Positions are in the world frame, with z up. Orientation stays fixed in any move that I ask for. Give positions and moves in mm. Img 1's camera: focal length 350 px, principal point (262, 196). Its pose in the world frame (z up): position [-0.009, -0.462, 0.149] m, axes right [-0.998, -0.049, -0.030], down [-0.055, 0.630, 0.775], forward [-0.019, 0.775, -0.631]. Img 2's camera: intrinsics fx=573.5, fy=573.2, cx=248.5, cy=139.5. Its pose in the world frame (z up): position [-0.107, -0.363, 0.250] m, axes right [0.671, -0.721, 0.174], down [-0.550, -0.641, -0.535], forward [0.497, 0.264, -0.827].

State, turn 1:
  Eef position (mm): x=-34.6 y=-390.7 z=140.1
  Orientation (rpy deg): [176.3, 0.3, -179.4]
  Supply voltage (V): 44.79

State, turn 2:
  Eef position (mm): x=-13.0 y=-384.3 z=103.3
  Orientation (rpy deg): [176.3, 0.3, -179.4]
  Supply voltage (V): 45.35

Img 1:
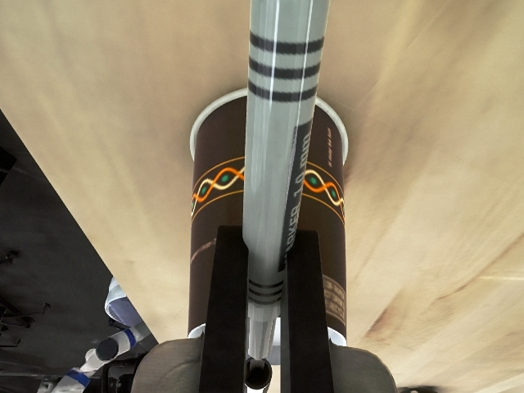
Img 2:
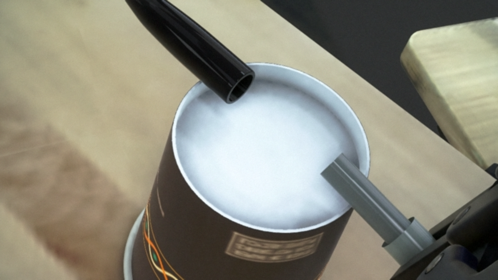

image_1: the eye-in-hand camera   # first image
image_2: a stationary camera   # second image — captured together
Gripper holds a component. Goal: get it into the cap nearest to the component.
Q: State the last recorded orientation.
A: [176.3, 0.3, -179.4]
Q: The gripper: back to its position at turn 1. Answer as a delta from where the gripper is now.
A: x=-21.6 y=-6.4 z=36.8
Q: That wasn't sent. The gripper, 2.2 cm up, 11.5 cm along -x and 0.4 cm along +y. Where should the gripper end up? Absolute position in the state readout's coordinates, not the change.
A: x=-128.0 y=-380.3 z=125.3
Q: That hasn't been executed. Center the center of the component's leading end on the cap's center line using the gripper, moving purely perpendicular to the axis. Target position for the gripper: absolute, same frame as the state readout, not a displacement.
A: x=-13.7 y=-384.3 z=103.0
